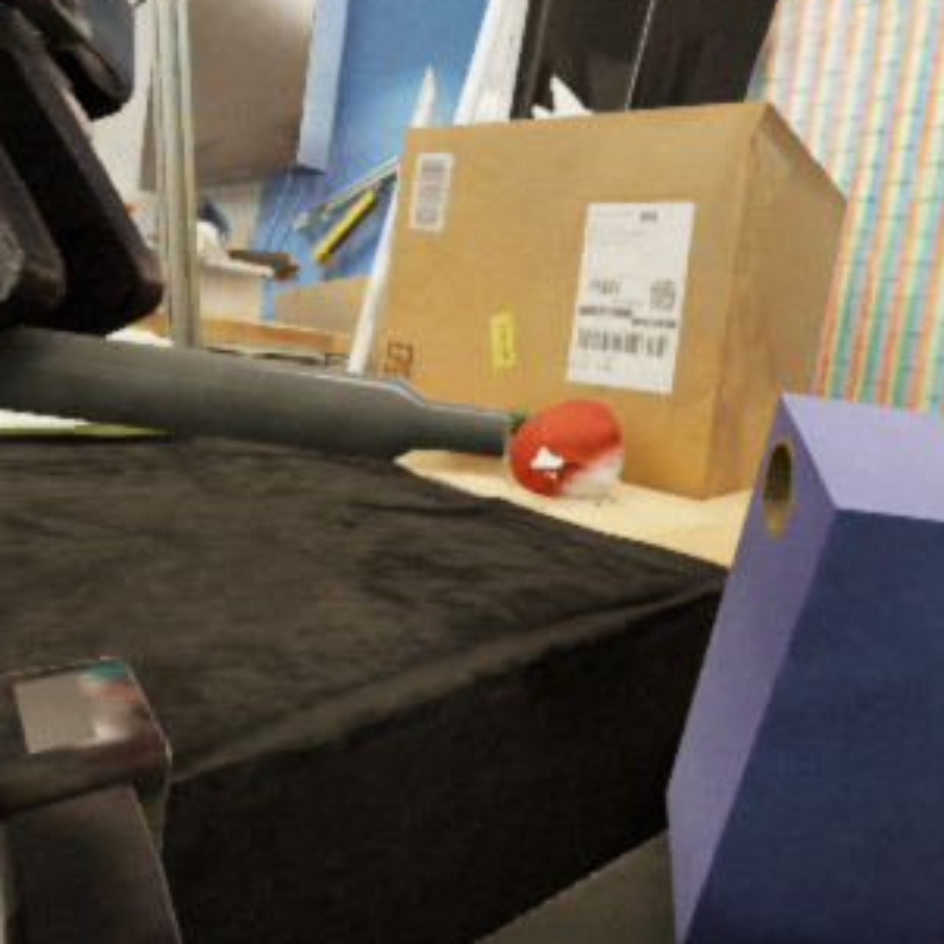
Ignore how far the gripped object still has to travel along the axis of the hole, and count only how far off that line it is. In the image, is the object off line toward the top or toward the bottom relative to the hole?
Toward the top

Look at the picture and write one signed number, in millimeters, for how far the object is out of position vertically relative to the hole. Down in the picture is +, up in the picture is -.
-2.0 mm

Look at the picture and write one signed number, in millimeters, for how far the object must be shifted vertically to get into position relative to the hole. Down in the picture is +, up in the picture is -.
+2.0 mm

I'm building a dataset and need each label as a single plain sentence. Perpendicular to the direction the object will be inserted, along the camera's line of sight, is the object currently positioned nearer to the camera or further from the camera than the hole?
It is positioned nearer to the camera.
